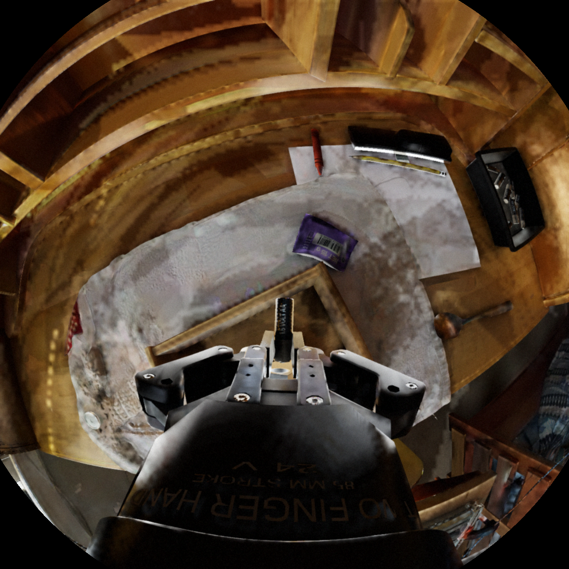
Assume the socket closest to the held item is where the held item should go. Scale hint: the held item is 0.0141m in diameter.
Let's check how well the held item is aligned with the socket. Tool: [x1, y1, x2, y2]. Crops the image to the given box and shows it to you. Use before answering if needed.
[210, 300, 310, 400]
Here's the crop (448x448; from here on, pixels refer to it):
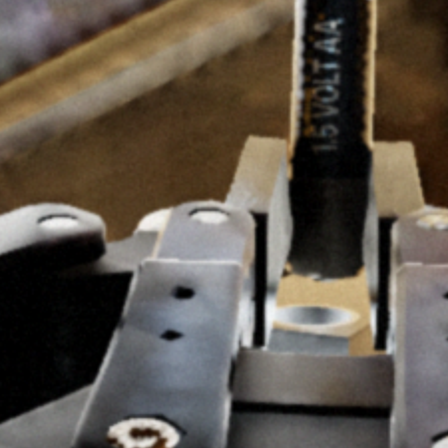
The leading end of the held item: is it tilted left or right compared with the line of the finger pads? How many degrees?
0°
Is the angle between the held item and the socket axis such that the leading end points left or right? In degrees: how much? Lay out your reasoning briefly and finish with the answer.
Leading end at (326, 280)
30 mm back along its center line: (332, 110)
If it were straight, that would be at (329, 110)
The difference has a component of 3.1 px right
At about 5.76 px/mm, that's 3.1 / 5.76 = 0.5 mm
Its tail end leans asin(0.5 / 30) = 1° that way, so its leading end points left
Final answer: left, 1°
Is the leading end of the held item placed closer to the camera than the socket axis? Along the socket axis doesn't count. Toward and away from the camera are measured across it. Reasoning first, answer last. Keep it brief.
Leading end at (326, 280), socket at (310, 315)
Gap along the axis ≈ 7.9 mm
Pushed straight in, it lands at (325, 323)
Its miss has a component of 7.8 px closer to the camera
Scale that way ≈ 1.3 px/mm
Offset = 7.8 / 1.3 = 6.0 mm
Final answer: yes
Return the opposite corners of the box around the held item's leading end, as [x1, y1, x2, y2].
[287, 274, 365, 286]
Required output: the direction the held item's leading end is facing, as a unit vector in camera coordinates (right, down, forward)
[-0.03, 0.98, -0.18]
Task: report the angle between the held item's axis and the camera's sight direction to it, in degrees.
81°
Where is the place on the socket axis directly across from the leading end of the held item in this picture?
(311, 273)
